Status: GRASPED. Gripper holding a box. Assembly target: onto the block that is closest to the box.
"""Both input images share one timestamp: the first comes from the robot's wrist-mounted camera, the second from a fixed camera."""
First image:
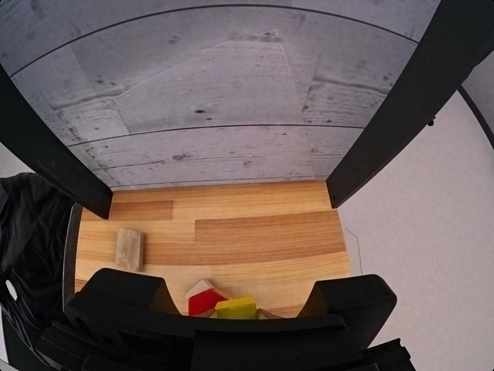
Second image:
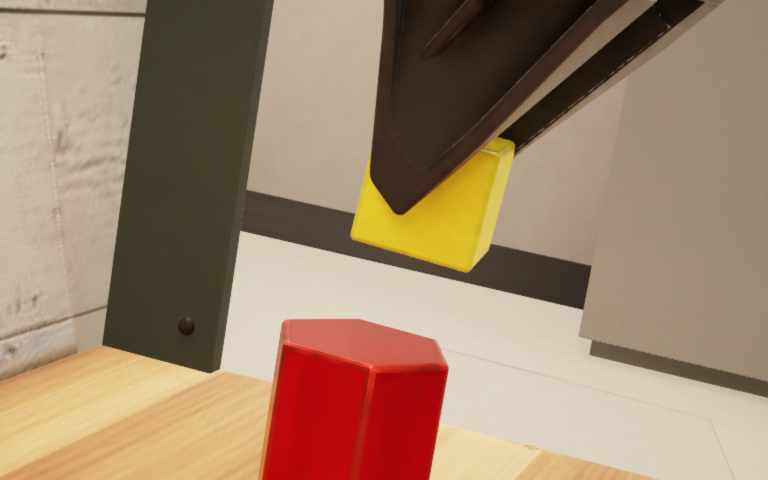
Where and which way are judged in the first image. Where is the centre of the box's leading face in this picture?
(238, 316)

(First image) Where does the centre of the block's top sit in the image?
(208, 311)

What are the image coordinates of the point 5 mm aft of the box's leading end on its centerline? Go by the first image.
(238, 317)

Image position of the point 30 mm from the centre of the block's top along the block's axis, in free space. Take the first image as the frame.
(203, 317)

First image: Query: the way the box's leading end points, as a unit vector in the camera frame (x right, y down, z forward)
[-0.04, 0.34, 0.94]

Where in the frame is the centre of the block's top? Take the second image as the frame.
(363, 340)

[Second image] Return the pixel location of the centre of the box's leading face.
(420, 246)

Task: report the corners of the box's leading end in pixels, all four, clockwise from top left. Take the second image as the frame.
(348, 239), (375, 221), (488, 253), (469, 274)

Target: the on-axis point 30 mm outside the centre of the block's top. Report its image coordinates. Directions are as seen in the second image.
(384, 212)

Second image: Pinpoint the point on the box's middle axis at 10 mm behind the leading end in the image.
(430, 207)

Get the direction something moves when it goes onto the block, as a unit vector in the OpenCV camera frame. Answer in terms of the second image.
[-0.16, 0.97, 0.18]

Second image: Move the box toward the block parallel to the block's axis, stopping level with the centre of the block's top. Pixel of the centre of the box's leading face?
(407, 322)

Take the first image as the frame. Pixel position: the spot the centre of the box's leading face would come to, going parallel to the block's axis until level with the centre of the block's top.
(238, 312)

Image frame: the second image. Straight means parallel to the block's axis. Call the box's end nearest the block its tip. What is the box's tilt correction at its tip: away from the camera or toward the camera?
The tip needs 2° toward the camera.

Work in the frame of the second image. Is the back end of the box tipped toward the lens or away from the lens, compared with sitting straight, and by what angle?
Toward the lens, 2°

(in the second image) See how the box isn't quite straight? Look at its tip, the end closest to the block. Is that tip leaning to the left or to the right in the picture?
Left

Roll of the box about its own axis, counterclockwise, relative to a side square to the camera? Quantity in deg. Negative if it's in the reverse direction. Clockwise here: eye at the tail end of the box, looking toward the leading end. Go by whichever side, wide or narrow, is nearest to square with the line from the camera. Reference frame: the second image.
-9

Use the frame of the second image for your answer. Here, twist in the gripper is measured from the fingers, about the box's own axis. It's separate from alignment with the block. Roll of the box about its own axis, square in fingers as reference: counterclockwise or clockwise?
Counterclockwise

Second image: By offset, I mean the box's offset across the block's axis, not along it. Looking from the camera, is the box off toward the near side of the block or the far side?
Far side

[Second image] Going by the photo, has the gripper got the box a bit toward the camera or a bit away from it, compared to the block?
A bit away from the camera, 24.5 mm.
